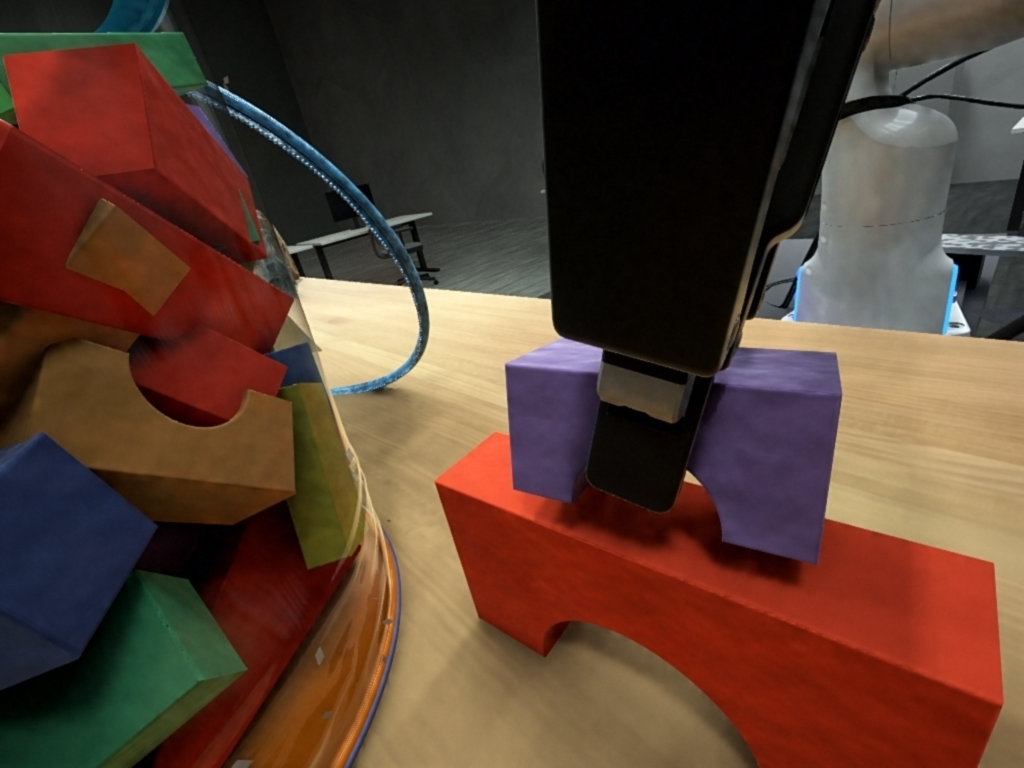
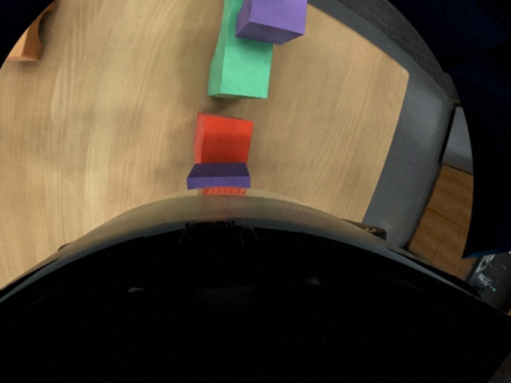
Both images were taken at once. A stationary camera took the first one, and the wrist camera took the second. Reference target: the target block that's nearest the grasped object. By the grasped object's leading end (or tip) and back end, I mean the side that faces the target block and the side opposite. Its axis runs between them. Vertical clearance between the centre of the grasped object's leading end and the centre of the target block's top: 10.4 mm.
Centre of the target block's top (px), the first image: (644, 511)
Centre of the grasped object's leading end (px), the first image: (660, 488)
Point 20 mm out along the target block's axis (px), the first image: (639, 455)
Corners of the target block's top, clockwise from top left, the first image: (431, 481), (496, 430), (996, 560), (1007, 710)
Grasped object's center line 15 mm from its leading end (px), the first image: (661, 439)
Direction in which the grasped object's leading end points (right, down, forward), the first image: [0.06, 0.96, 0.28]
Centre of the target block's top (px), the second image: (218, 211)
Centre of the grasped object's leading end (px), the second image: (221, 210)
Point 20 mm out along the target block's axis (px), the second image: (223, 222)
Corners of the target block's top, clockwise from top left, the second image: (205, 115), (254, 121), (230, 280), (192, 281)
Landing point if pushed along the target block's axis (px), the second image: (219, 205)
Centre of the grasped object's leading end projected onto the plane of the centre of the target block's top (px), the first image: (662, 517)

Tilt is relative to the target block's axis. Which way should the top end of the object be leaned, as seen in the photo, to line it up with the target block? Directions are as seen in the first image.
Left

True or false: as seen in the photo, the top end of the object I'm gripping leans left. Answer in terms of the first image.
False

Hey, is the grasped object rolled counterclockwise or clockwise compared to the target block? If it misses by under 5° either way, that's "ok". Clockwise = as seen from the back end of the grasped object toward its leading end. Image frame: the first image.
Counterclockwise

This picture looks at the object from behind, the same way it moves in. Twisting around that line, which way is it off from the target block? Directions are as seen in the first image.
Counterclockwise.

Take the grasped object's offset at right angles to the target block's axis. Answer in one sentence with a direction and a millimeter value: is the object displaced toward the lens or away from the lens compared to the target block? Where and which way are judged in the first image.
It is displaced 2.6 mm toward the lens.

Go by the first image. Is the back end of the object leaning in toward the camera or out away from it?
away

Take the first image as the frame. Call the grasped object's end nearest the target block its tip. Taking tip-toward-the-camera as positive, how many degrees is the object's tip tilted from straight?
10 degrees
